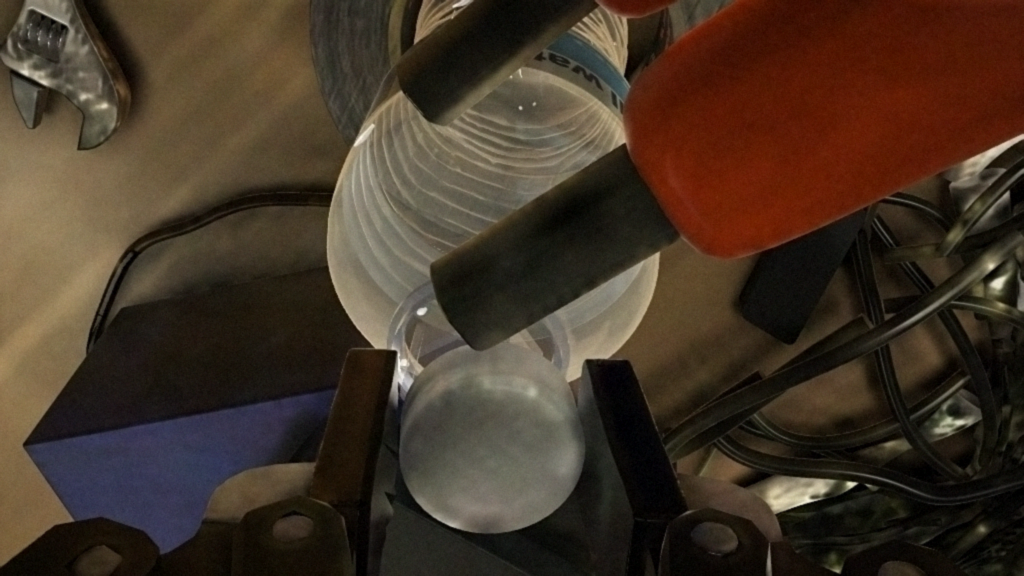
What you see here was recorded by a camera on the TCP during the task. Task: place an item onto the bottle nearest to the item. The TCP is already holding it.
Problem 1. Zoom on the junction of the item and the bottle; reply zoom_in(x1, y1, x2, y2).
zoom_in(290, 236, 630, 576)
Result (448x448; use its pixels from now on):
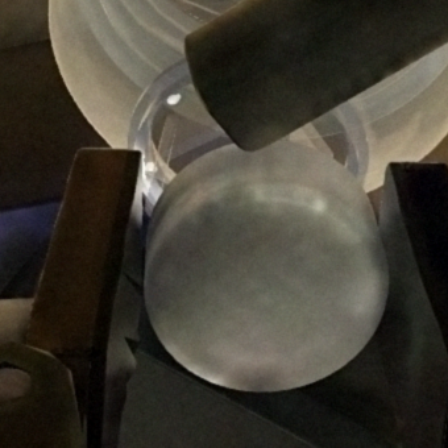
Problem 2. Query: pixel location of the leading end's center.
[262, 242]
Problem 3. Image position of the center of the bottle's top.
[235, 201]
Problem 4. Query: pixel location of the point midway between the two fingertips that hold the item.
[263, 223]
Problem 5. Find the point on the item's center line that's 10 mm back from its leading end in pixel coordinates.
[265, 295]
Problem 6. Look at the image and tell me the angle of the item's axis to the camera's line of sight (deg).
34
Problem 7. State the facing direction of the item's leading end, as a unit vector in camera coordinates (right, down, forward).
[-0.05, -0.44, 0.90]
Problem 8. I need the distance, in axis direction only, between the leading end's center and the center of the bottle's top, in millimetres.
5
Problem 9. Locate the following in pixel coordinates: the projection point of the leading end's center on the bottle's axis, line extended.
[230, 228]
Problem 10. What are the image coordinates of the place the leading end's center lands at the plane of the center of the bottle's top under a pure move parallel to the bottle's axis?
[266, 216]
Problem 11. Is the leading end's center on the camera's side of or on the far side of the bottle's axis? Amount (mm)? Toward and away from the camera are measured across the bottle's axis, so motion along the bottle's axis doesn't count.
1 mm to the far side
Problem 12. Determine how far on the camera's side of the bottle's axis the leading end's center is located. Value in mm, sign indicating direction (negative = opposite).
-1
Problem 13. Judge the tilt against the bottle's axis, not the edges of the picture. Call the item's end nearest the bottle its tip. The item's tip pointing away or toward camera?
away
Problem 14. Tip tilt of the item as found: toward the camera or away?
As found, the tip is tilted 7° away from the camera.
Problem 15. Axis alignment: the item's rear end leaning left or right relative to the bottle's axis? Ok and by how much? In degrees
6° right
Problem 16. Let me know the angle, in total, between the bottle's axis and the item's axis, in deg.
10
